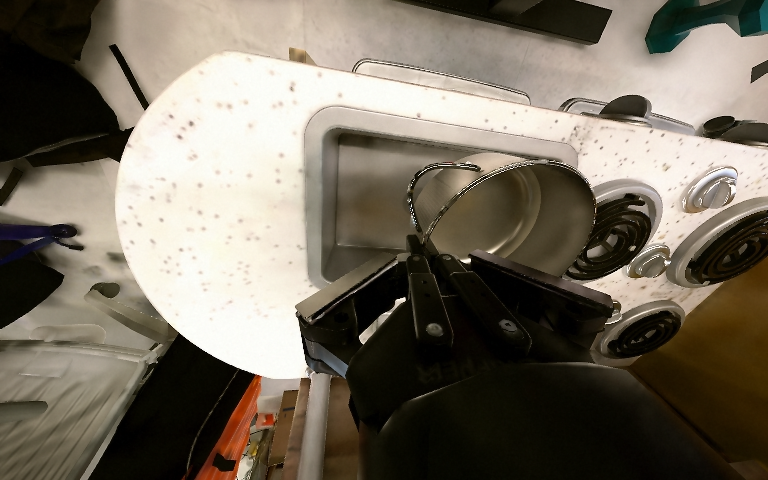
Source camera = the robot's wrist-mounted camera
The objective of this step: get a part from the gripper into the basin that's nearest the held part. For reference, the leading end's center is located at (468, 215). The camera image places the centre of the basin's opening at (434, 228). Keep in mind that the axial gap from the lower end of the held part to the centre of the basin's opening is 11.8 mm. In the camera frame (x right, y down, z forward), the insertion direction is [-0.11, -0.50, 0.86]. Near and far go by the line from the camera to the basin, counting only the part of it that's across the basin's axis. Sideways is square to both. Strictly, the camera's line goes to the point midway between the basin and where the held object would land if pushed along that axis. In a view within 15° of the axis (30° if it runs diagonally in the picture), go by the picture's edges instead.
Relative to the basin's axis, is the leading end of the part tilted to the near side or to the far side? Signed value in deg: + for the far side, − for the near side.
-2

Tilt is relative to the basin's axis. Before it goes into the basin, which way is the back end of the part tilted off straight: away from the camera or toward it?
The back end is tilted 2° away from the camera.

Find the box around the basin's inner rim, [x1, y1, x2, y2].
[321, 125, 568, 290]

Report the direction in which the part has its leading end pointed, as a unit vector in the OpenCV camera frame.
[-0.13, -0.52, 0.84]

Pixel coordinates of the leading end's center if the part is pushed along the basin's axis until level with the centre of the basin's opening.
(462, 211)
